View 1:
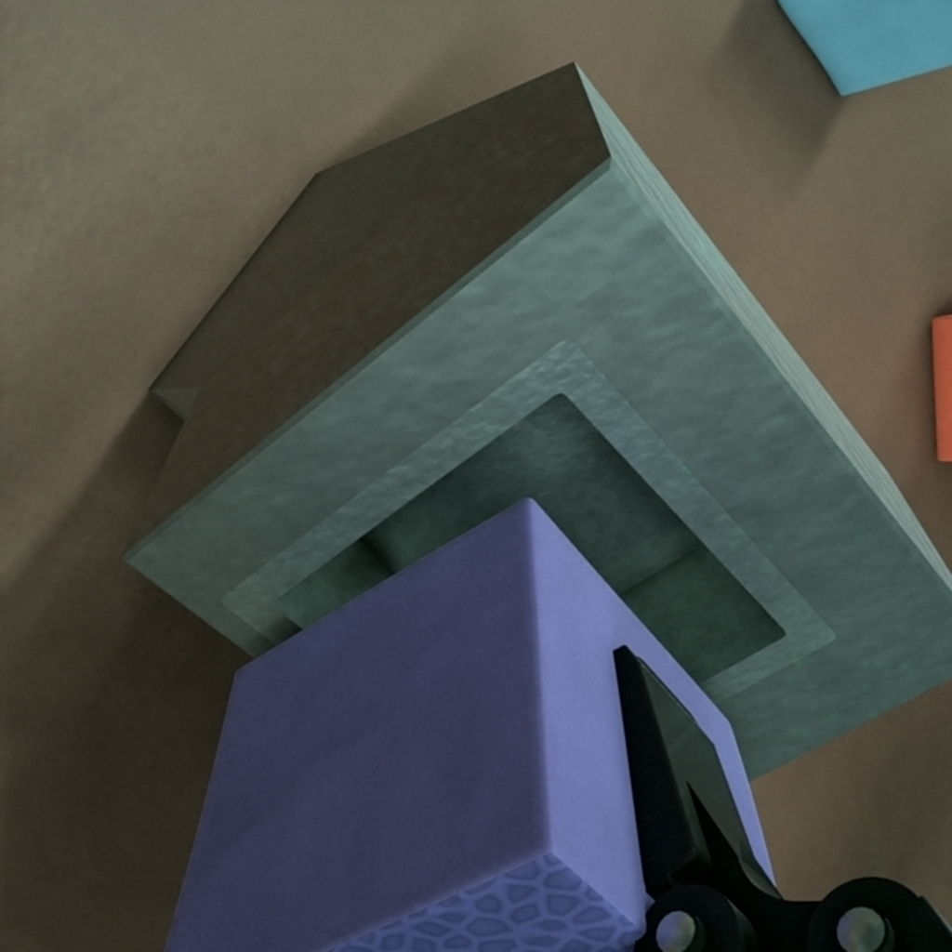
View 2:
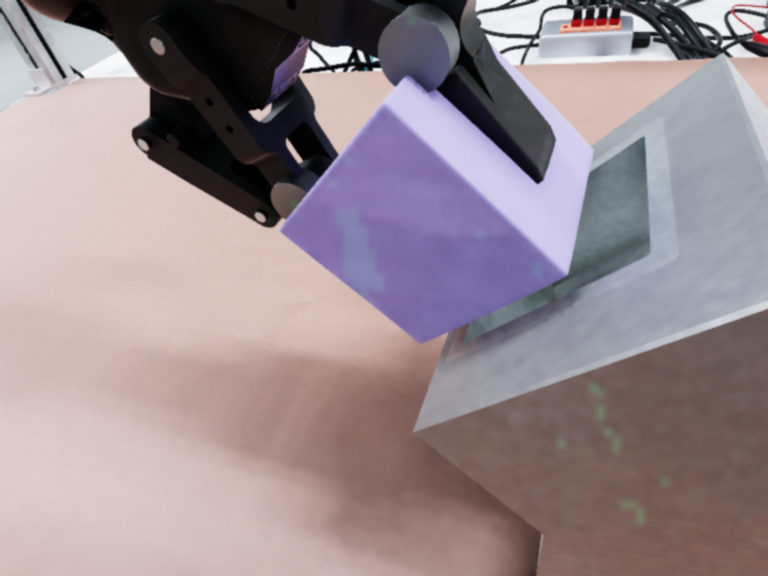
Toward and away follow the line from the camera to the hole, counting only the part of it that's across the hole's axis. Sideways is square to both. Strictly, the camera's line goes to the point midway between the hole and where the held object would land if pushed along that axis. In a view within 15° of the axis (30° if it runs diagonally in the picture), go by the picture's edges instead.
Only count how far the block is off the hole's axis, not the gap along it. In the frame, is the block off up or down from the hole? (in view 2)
down

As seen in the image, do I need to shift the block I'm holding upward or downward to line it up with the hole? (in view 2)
upward

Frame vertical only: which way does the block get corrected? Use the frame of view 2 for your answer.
Toward the top

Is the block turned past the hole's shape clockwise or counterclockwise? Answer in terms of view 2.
clockwise

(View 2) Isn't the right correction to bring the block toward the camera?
Yes

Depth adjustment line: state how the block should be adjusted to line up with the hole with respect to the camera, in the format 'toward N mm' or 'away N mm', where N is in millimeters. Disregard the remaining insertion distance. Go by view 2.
toward 3 mm
